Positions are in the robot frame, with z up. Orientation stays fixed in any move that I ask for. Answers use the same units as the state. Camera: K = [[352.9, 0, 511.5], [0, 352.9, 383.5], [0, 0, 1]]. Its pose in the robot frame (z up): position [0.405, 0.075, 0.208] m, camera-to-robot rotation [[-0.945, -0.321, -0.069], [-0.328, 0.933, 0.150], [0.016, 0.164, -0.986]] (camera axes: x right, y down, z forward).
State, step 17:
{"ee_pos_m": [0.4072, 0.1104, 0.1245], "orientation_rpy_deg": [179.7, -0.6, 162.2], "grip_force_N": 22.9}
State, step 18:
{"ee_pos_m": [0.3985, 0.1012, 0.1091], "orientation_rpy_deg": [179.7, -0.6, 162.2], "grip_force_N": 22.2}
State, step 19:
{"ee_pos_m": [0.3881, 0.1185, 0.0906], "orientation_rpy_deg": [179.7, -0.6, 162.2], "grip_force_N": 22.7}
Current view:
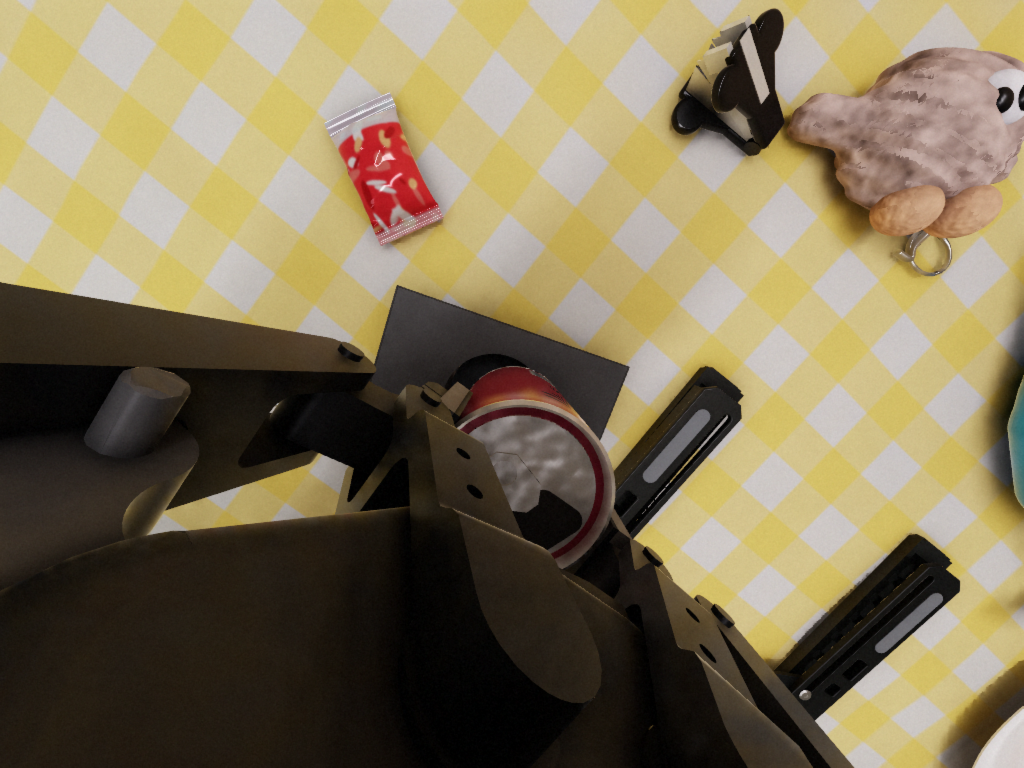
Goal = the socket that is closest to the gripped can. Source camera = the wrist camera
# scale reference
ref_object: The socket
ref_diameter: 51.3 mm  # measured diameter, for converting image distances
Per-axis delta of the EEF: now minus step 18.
[-0.0104, 0.0173, -0.0185]
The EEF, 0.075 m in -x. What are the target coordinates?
[0.3131, 0.1185, 0.0906]
